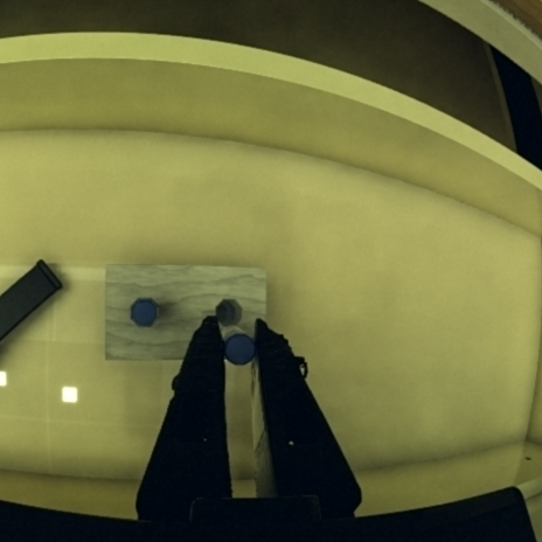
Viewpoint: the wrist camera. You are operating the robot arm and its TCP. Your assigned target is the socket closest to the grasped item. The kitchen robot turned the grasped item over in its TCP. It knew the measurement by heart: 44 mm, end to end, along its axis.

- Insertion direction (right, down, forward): [-0.17, -0.08, 0.98]
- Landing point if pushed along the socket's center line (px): [230, 336]
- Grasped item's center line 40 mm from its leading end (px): [239, 348]
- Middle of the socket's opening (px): [229, 313]
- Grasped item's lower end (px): [231, 337]

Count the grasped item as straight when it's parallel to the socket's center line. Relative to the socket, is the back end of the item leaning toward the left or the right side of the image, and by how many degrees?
Toward the left side, 10 degrees

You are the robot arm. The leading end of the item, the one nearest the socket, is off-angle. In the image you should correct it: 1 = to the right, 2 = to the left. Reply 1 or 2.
2

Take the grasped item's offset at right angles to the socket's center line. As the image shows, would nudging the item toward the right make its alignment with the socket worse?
Yes

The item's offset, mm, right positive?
1 mm

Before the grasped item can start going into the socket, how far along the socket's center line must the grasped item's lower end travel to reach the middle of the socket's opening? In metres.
Can't tell exactly when looking along the axis: roughly 0.000 to 0.005 m. A side view would help.

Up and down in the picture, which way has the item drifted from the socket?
Down

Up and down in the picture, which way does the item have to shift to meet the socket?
Up
